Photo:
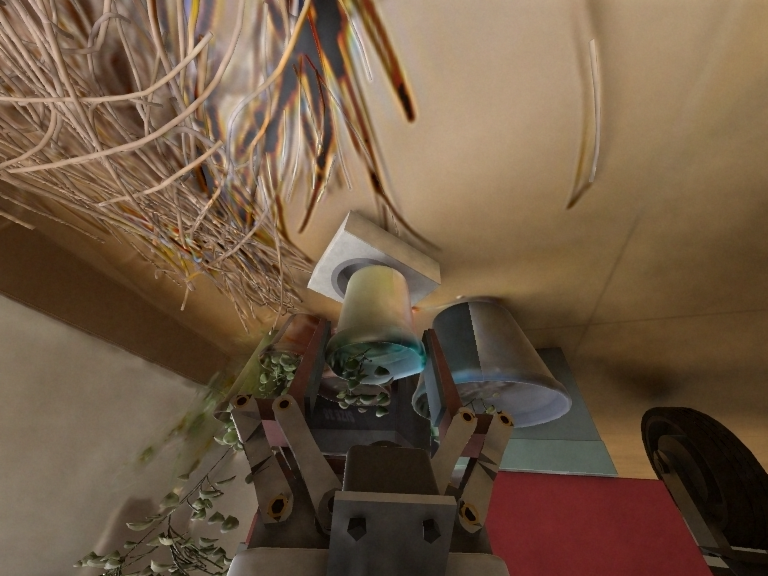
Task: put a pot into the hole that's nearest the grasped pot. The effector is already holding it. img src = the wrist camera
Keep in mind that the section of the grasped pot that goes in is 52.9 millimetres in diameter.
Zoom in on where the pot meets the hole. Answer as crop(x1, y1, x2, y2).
crop(250, 190, 570, 510)
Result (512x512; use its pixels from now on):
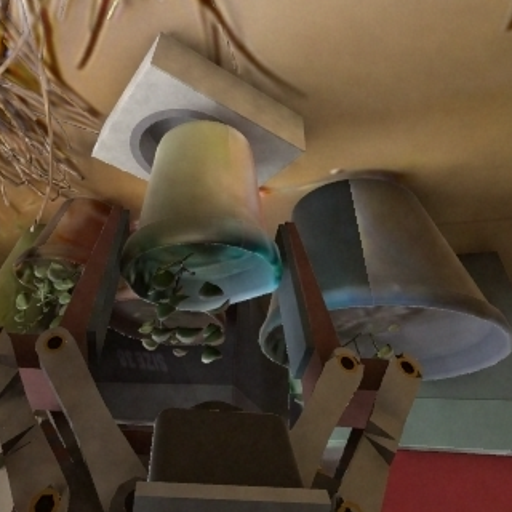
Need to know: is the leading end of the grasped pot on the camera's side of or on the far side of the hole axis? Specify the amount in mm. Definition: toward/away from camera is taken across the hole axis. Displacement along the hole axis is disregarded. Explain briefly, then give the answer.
Leading end at [204, 151], hole at [186, 152]
Gap along the axis ≈ 15.3 mm
Pushed straight in, it lands at [207, 132]
Its miss has a component of 23.7 px towards the camera
Scale that way ≈ 1.19 px/mm
Offset = 23.7 / 1.19 = 19.9 mm
So: 19.9 mm to the camera's side
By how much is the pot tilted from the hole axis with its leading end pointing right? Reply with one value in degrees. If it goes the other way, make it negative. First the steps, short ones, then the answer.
Leading end at [204, 151]
50 mm back along its center line: [202, 233]
If it were straight, that would be at [192, 232]
The difference has a component of 9.6 px right
At about 2.22 px/mm, that's 9.6 / 2.22 = 4.3 mm
Its tail end leans asin(4.3 / 50) = 5° that way, so its leading end points left
So: -5
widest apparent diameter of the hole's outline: 96 px
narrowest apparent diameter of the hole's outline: 64 px
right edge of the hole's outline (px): [233, 160]
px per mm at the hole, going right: 1.7
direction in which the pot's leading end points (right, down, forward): [0.00, -0.74, 0.67]
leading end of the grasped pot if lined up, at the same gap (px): [182, 172]
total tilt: 5°
